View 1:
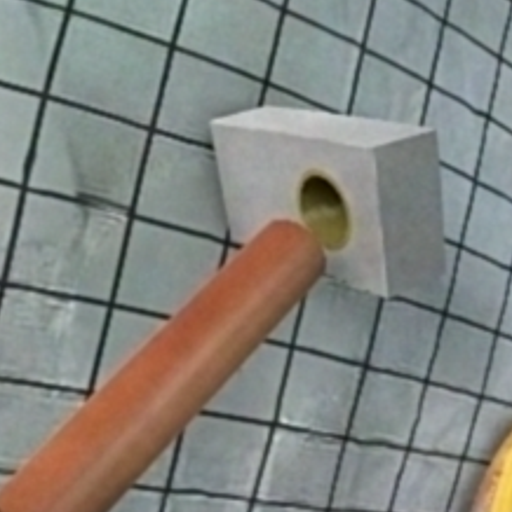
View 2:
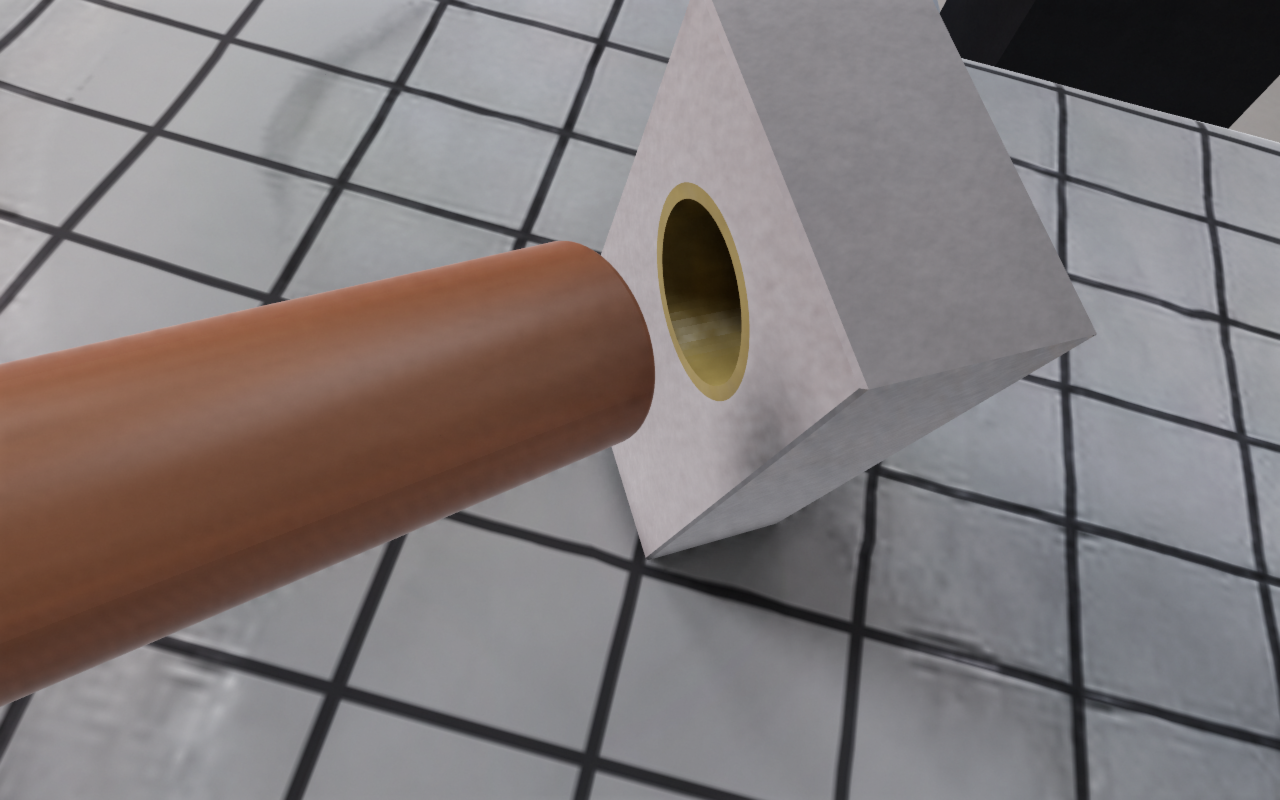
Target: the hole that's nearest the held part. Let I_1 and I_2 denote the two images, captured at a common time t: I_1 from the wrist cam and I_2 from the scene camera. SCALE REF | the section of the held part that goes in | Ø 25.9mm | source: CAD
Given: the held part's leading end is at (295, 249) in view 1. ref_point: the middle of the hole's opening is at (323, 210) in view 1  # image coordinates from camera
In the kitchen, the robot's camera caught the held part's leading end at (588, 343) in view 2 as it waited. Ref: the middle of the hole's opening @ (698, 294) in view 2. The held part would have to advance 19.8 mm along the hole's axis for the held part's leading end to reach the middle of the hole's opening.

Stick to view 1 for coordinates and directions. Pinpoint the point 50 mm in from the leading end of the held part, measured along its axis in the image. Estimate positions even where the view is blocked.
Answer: (210, 337)
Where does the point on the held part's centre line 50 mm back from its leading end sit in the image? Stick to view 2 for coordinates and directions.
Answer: (151, 484)
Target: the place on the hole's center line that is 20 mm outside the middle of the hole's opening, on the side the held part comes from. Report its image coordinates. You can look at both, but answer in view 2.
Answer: (562, 320)
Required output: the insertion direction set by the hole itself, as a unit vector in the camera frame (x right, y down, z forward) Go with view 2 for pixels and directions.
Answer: [0.93, -0.21, 0.30]
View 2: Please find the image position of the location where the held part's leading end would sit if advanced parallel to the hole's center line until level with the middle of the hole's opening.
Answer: (731, 314)
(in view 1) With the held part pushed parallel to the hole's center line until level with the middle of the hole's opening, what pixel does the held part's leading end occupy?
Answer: (339, 232)
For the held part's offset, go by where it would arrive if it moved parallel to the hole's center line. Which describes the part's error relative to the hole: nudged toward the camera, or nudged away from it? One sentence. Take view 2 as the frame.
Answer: It's nudged toward the camera.
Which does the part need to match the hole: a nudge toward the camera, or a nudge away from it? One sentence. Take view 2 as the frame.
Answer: It needs a nudge away from the camera.
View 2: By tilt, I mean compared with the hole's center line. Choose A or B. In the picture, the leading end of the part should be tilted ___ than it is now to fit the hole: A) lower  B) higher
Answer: A
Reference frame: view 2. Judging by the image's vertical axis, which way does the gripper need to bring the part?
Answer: Up
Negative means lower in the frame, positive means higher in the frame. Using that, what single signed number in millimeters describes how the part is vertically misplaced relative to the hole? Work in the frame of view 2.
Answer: -3.5 mm
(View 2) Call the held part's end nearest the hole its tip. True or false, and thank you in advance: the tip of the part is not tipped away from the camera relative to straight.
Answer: False
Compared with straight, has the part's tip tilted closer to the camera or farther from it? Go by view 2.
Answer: Farther from the camera.
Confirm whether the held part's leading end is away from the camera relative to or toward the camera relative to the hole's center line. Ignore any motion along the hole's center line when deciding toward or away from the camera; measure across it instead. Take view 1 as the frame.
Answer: Toward
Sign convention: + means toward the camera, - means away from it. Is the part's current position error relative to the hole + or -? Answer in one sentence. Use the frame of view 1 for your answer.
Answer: The error is +.
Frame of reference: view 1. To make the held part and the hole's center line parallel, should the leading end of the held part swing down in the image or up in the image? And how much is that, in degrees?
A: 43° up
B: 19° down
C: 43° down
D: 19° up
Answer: B
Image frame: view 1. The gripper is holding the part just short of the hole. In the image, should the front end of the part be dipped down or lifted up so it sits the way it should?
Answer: down
